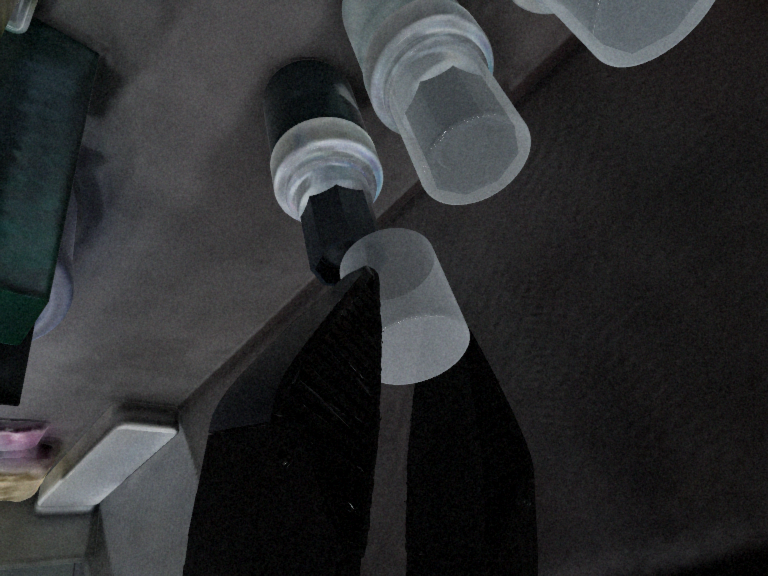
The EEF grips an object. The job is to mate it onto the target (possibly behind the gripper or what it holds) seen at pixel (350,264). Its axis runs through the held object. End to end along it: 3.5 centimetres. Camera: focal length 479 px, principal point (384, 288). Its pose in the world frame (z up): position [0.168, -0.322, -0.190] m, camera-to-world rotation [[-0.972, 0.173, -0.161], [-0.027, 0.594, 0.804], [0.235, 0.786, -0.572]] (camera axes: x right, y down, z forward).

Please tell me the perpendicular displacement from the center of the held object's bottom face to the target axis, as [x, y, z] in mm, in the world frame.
[11.5, 1.2, 0.0]
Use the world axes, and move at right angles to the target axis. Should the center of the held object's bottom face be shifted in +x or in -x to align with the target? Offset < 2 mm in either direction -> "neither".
+x
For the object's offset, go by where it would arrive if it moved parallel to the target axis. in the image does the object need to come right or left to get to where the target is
left
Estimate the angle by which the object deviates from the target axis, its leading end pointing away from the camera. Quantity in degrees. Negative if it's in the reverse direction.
8
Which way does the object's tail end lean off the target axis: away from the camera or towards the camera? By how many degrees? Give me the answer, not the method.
8° towards
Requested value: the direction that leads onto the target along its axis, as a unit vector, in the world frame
[0.00, 0.00, -1.00]
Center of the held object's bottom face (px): (387, 266)
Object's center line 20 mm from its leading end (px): (402, 312)
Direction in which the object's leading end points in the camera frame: [-0.21, -0.70, 0.68]
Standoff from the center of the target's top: 4.6 mm
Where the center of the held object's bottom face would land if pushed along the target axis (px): (384, 256)
